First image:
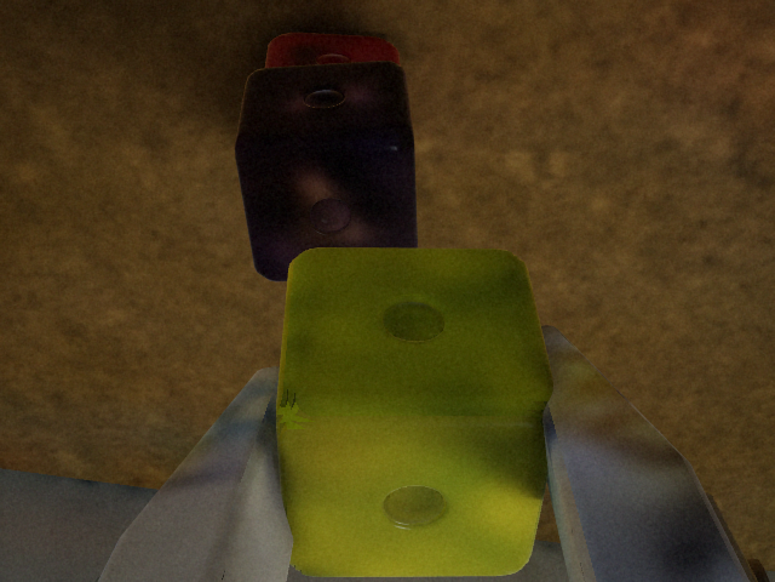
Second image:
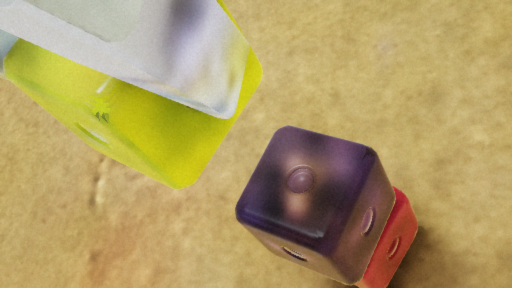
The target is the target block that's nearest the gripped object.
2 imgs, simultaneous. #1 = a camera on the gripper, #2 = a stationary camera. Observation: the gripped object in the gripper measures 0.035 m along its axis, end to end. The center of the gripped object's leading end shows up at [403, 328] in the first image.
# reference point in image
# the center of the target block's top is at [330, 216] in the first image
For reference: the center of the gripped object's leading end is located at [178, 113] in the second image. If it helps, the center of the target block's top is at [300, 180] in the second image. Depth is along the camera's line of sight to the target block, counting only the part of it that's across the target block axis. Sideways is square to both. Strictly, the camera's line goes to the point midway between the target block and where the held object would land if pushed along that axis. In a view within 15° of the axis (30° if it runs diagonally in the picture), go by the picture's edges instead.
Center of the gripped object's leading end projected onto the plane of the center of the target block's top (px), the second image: [252, 193]
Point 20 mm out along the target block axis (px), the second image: [276, 147]
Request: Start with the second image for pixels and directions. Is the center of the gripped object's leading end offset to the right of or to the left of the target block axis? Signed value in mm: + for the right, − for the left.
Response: -13.9
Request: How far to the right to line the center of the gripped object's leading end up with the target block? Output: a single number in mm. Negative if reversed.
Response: +13.9
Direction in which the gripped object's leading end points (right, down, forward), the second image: [0.37, 0.50, 0.78]
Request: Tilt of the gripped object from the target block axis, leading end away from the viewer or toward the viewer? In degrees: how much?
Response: 1 deg away
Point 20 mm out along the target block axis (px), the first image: [329, 277]
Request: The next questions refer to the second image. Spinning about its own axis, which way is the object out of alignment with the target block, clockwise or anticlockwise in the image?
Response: It's out clockwise.
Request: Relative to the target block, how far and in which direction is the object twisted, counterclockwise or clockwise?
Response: It's twisted 4° clockwise.
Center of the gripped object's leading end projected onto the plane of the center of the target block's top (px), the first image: [391, 175]
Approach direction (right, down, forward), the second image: [0.38, 0.50, 0.78]
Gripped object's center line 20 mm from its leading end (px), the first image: [409, 421]
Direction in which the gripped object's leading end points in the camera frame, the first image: [-0.03, -0.64, 0.77]
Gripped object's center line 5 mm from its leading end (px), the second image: [168, 101]
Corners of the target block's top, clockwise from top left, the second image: [278, 120], [374, 145], [326, 250], [229, 212]
